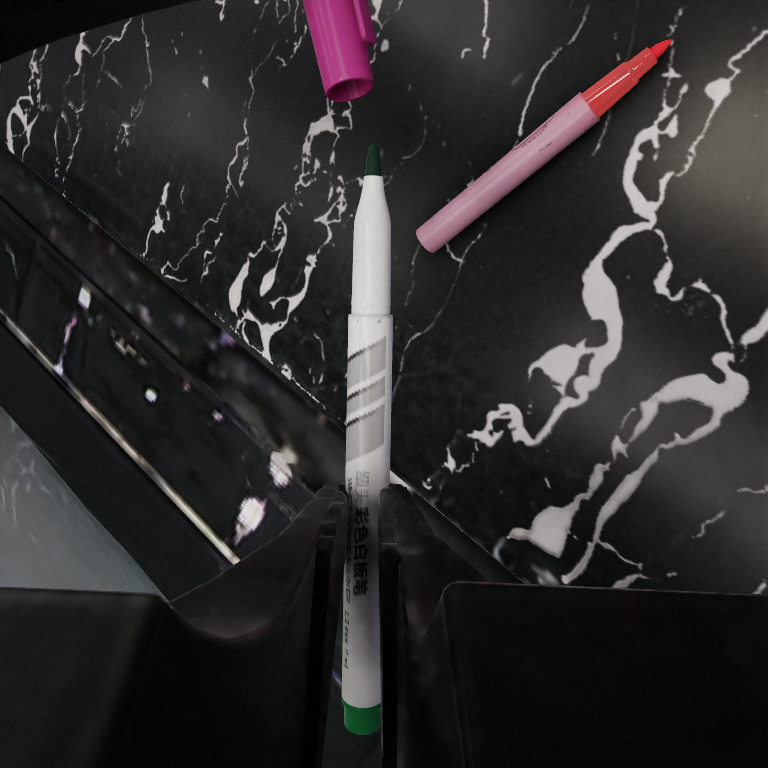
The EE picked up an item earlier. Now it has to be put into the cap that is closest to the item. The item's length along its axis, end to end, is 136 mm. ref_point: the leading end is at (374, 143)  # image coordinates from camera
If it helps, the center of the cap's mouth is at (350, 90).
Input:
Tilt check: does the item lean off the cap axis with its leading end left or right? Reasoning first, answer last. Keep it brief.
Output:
Leading end at (374, 143)
50 mm back along its center line: (369, 376)
If it were straight, that would be at (426, 373)
The difference has a component of 57.4 px left
At about 4.57 px/mm, that's 57.4 / 4.57 = 12.6 mm
Its back end leans asin(12.6 / 50) = 15° that way, so its leading end points right
So: right
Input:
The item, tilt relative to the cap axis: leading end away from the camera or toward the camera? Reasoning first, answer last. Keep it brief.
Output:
If it were straight, the item would be seen about 71° from end-on
It's seen about 78° from end-on
Its back end leans 78 - 71 = 7° away from the camera, so its leading end points toward the camera
So: toward
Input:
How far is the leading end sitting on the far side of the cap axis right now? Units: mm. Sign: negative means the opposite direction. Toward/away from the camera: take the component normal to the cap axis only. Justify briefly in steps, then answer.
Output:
Leading end at (374, 143), cap at (350, 90)
Gap along the axis ≈ 13.1 mm
Pushed straight in, it lands at (360, 82)
Its miss has a component of 4.9 px toward the camera
Scale that way ≈ 2.08 px/mm
Offset = 4.9 / 2.08 = 2.4 mm
So: -2.4
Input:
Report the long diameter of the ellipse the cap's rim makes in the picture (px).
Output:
43 px
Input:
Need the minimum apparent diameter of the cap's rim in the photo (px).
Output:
19 px
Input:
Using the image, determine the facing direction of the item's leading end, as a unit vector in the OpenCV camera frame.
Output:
[0.02, -0.99, -0.16]
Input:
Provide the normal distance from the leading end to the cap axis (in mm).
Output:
3.4 mm
